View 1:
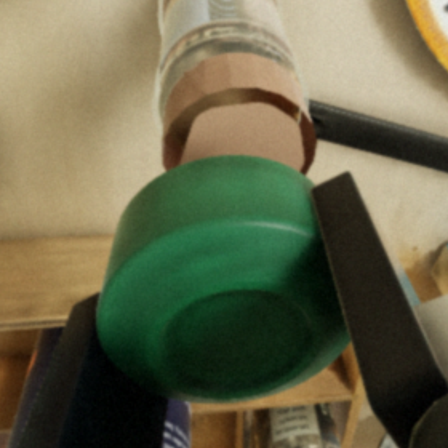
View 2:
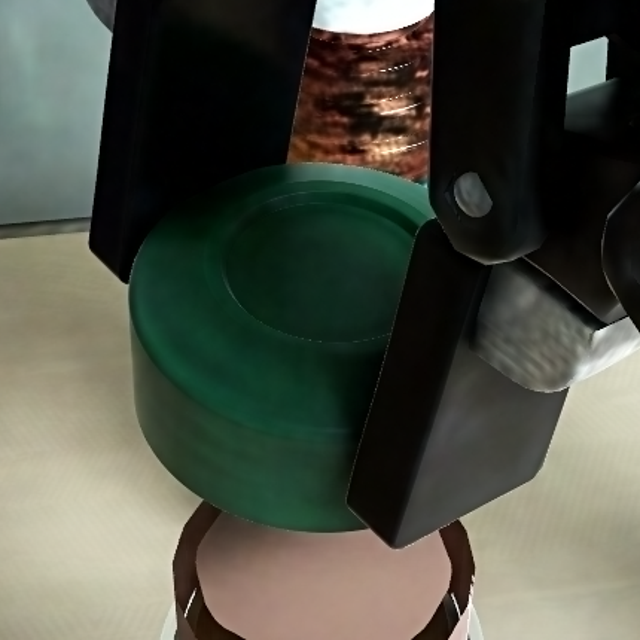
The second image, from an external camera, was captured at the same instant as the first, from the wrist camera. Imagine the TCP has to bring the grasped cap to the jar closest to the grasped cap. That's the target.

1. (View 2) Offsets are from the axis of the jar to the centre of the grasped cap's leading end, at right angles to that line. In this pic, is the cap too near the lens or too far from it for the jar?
Too far
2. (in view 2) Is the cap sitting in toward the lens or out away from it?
out
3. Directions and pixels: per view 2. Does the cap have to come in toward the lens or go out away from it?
in
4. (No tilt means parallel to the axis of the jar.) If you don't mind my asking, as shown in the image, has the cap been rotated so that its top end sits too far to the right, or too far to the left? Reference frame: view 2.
Its top end sits 4° too far to the right.
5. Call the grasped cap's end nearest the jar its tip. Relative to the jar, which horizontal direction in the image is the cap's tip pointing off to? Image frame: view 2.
Left
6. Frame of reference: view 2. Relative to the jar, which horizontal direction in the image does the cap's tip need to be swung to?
Right
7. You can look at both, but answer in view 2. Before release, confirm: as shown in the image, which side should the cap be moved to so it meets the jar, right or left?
Right
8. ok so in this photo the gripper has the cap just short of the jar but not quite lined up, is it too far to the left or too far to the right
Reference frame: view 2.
too far to the left
